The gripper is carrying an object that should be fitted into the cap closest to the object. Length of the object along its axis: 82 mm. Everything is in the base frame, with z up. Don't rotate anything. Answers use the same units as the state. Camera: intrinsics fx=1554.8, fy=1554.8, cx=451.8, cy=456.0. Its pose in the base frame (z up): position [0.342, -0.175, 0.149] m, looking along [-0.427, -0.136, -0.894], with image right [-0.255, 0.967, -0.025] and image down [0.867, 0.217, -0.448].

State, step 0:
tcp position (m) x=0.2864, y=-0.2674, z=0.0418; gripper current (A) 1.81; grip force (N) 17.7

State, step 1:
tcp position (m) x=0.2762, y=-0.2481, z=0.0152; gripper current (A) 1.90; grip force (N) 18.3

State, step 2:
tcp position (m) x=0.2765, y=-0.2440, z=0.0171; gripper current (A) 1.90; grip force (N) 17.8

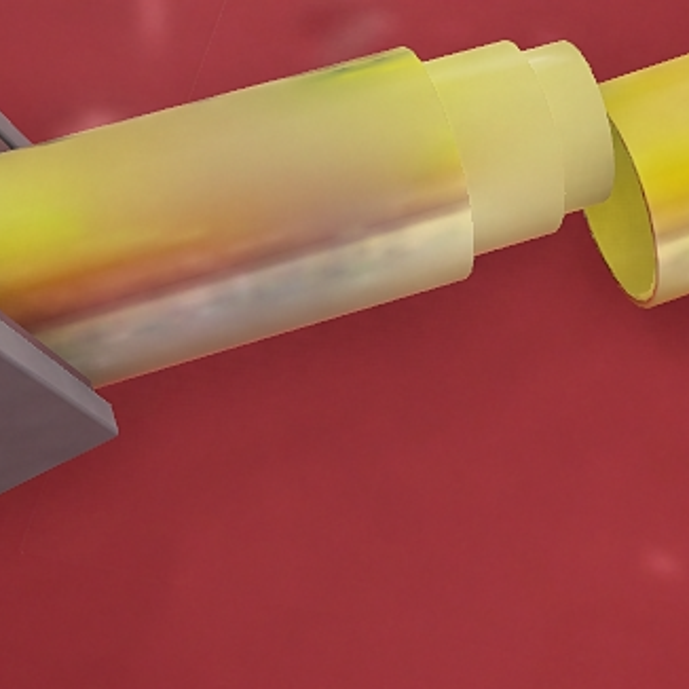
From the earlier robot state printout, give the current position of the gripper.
x=0.2765, y=-0.2440, z=0.0171
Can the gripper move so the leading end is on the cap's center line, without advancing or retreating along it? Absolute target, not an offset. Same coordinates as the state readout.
x=0.2814, y=-0.2404, z=0.0106
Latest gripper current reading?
1.90 A
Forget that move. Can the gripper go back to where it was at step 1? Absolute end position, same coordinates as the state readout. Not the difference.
x=0.2762, y=-0.2481, z=0.0152
